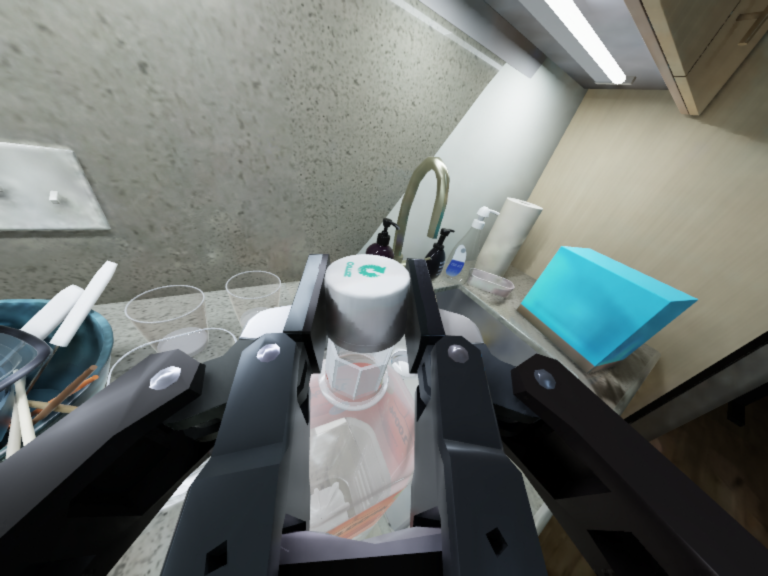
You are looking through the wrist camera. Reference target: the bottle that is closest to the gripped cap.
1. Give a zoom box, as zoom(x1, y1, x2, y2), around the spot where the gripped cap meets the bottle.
zoom(300, 250, 450, 400)
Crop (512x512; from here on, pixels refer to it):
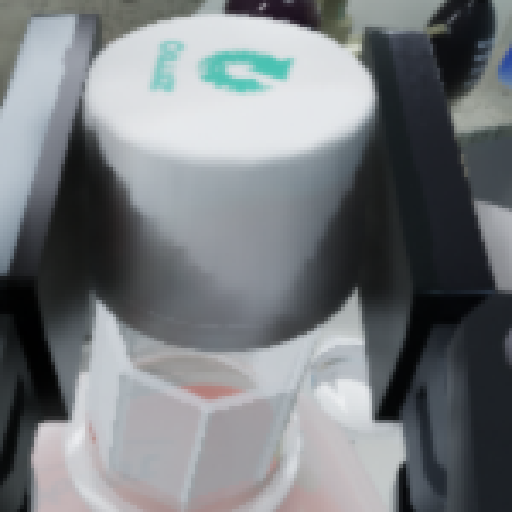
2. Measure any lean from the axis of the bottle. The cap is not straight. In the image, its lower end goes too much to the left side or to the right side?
right
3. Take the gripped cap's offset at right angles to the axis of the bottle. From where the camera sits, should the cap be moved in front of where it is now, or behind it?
in front
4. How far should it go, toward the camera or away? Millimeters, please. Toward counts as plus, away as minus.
+3.3 mm
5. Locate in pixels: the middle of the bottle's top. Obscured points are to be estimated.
(213, 314)
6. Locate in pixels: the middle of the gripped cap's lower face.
(226, 245)
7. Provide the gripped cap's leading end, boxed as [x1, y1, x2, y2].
[83, 163, 362, 354]
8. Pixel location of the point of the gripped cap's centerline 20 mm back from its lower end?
(232, 102)
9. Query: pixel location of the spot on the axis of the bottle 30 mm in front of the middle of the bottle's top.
(260, 111)
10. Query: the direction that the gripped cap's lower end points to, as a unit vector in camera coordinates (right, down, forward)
[-0.08, 0.83, 0.56]
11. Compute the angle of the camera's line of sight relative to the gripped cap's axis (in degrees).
47.3°
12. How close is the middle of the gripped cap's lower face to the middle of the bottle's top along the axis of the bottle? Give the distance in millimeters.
8.5 mm
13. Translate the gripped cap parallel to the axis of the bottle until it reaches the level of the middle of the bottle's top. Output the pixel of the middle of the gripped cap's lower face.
(214, 294)
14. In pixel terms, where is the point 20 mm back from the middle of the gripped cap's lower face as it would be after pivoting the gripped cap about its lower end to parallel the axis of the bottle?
(258, 106)
